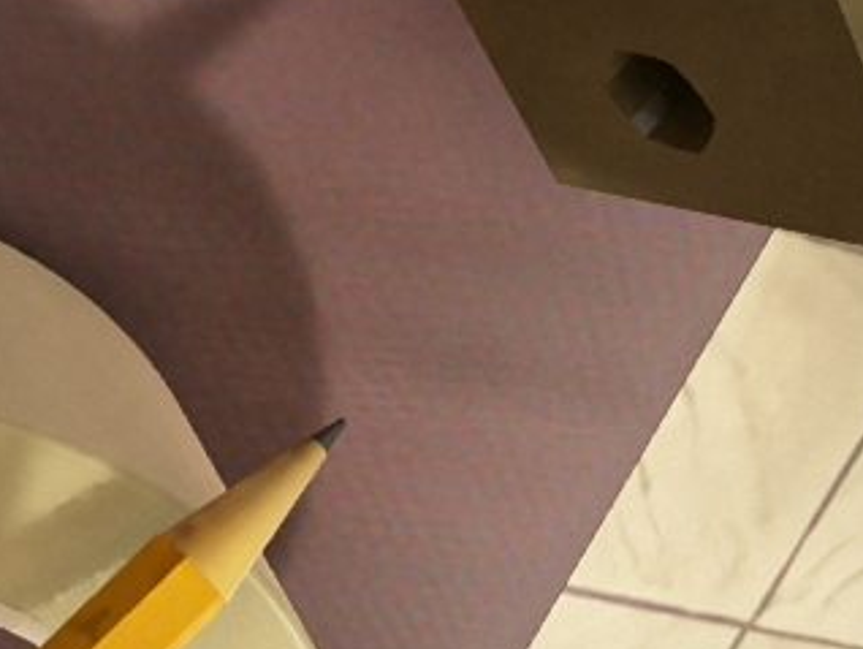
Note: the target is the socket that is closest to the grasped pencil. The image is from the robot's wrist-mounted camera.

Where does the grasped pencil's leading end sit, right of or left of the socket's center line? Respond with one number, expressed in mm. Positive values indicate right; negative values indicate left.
-0.1
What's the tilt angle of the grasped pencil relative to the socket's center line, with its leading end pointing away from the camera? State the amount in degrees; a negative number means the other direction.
0
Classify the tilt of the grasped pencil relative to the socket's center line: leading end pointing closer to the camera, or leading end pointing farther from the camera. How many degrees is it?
0 degrees
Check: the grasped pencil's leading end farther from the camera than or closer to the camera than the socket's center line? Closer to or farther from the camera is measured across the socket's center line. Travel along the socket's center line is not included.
farther
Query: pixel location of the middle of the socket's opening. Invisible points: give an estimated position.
x=658, y=102
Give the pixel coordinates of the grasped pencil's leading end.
x=344, y=420
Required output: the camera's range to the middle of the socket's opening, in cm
13.5 cm
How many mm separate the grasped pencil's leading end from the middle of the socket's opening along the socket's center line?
34.8 mm
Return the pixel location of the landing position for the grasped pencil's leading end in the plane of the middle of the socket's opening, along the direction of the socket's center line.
x=638, y=120
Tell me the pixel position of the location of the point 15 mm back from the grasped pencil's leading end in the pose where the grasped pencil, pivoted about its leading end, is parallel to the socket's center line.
x=212, y=555
